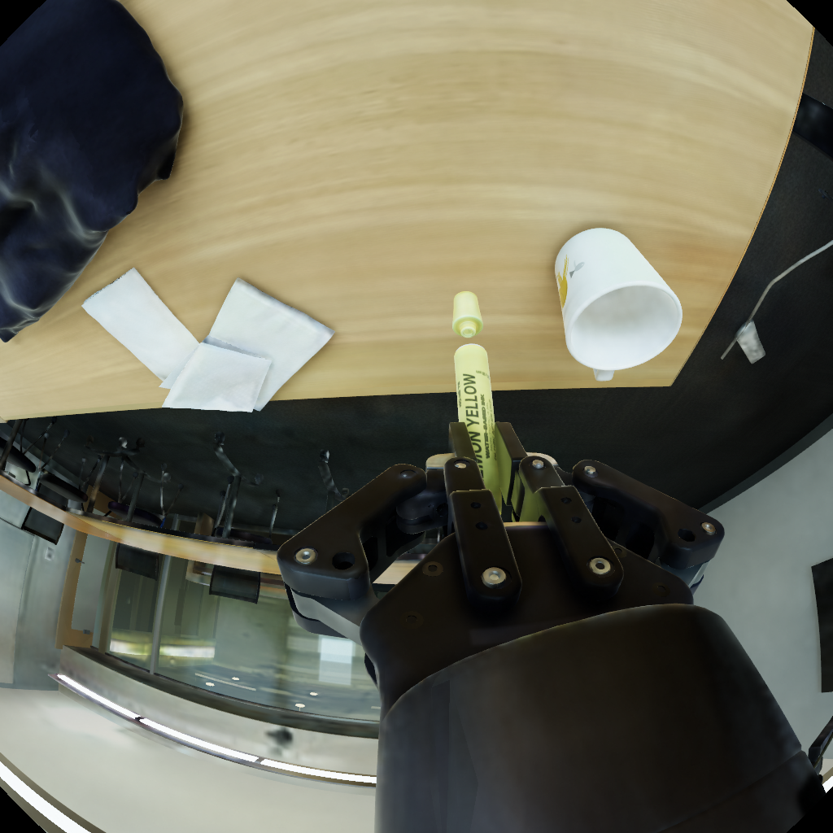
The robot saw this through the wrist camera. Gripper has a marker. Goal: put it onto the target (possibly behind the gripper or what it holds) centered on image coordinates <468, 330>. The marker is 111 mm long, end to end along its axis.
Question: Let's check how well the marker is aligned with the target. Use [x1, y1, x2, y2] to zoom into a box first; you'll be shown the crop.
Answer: [420, 310, 540, 430]
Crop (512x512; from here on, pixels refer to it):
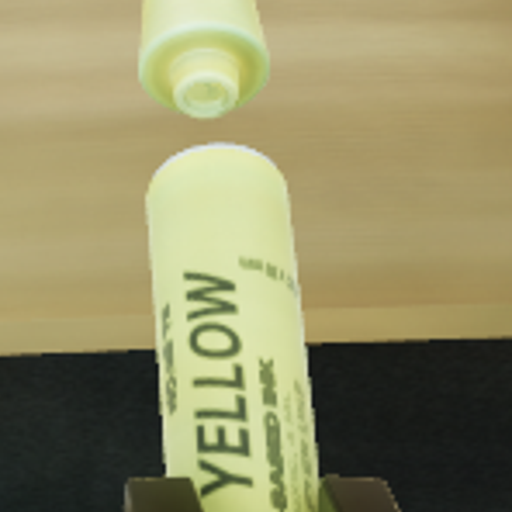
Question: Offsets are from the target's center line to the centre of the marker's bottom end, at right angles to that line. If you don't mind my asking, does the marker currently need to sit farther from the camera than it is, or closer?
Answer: farther
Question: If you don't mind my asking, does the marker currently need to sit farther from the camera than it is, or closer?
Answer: farther
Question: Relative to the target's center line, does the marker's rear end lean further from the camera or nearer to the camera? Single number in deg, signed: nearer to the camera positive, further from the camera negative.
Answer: 1
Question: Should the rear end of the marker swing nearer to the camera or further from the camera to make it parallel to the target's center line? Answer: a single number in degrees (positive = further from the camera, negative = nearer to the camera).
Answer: 1
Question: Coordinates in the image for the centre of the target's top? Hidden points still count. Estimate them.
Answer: (205, 89)
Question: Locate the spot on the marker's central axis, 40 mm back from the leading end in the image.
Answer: (240, 445)
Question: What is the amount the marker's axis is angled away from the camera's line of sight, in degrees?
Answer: 48 deg
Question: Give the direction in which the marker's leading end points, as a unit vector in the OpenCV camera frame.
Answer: [0.01, -0.84, 0.55]
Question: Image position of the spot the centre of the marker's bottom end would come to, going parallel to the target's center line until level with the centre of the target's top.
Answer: (207, 76)
